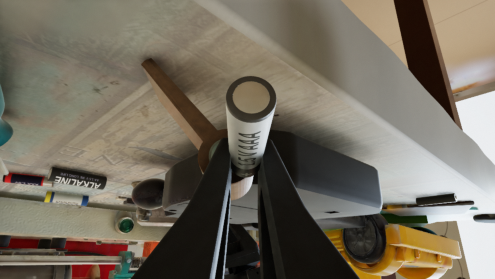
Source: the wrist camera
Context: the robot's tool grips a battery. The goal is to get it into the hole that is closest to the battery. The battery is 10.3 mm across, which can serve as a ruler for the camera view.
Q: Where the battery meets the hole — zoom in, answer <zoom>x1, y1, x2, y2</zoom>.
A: <zoom>180, 70, 320, 210</zoom>
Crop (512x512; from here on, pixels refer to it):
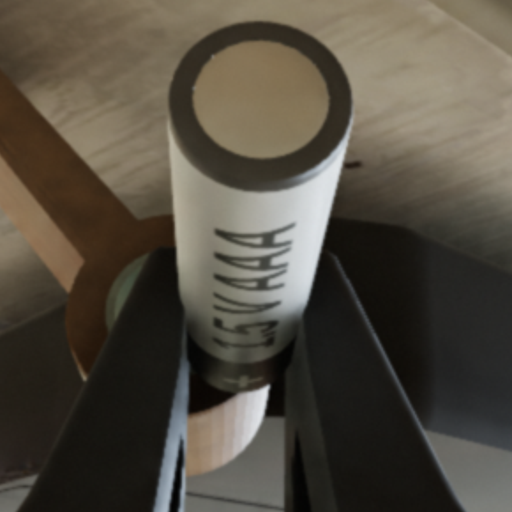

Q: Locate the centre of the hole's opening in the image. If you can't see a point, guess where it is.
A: (173, 311)

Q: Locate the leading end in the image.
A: (239, 344)

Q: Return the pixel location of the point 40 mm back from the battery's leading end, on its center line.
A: (257, 133)

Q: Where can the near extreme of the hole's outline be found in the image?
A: (174, 368)

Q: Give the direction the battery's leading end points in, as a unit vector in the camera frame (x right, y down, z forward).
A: [-0.03, 0.38, 0.92]

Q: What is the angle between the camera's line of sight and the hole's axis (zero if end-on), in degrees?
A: 19 degrees

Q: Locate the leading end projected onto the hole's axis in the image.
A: (171, 290)

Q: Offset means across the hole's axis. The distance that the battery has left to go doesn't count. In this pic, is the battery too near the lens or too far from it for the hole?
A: Too near

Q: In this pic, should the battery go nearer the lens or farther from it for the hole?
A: Farther

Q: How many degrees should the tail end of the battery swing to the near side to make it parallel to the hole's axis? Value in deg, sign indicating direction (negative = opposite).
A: +1

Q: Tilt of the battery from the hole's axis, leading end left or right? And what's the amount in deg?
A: 0 degrees
